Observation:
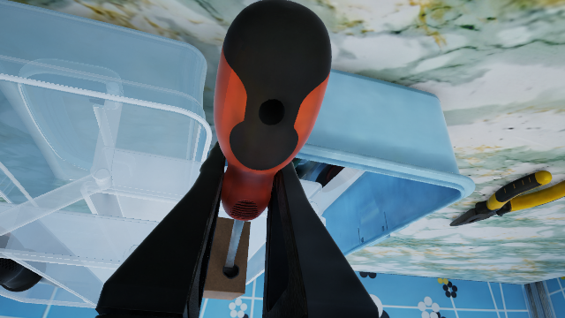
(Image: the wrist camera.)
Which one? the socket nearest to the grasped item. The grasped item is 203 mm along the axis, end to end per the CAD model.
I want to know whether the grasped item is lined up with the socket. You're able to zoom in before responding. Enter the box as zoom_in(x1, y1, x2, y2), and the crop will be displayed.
zoom_in(170, 218, 270, 318)
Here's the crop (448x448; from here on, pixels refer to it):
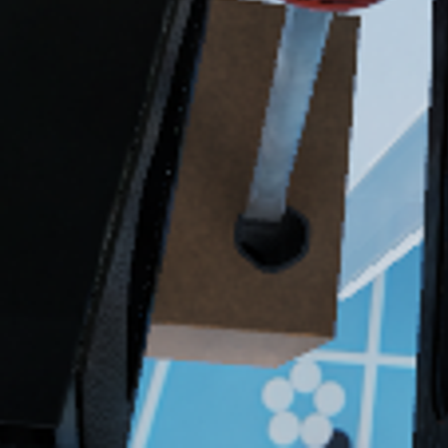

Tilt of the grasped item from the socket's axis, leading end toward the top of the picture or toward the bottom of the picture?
down

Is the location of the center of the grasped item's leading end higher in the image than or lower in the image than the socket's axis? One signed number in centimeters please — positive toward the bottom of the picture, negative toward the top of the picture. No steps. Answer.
-0.1
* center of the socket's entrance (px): (272, 234)
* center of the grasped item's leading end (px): (260, 225)
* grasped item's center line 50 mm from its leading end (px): (286, 108)
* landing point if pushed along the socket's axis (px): (256, 228)
